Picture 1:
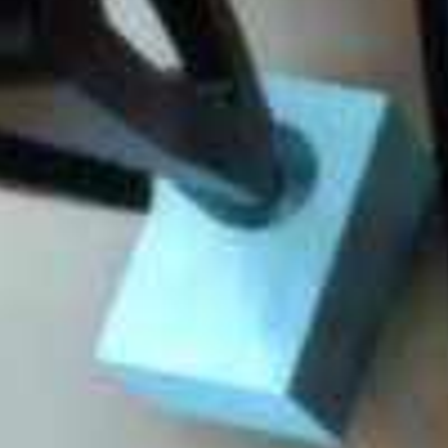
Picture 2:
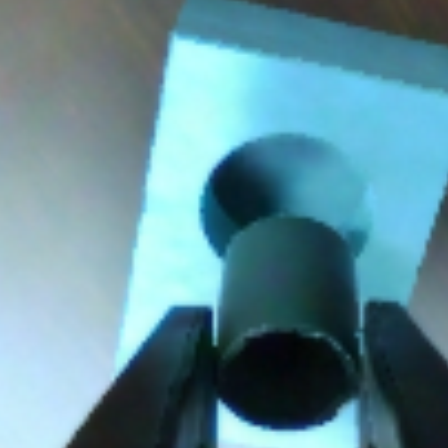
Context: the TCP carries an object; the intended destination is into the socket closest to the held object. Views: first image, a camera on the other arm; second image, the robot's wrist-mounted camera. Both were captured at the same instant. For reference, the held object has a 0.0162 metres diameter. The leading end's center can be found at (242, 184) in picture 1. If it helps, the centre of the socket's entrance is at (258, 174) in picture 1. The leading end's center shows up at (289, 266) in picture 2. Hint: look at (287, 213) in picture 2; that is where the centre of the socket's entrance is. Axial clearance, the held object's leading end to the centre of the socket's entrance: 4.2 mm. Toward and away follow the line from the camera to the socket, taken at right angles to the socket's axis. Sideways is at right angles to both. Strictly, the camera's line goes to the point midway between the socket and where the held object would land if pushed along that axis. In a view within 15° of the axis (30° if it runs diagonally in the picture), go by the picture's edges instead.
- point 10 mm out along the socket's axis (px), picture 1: (223, 133)
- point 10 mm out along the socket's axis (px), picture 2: (286, 256)
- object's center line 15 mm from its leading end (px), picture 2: (287, 353)
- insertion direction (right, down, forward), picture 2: [0.00, -0.45, 0.89]
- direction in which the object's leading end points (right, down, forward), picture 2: [0.00, -0.54, 0.84]
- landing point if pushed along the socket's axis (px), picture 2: (290, 248)
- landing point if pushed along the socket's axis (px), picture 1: (257, 200)

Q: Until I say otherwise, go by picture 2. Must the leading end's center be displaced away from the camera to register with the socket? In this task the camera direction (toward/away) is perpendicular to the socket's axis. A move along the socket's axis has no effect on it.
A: no

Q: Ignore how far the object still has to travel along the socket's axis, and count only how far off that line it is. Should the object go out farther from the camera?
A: No

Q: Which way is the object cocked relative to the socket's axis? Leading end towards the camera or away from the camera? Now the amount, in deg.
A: towards, 6 deg
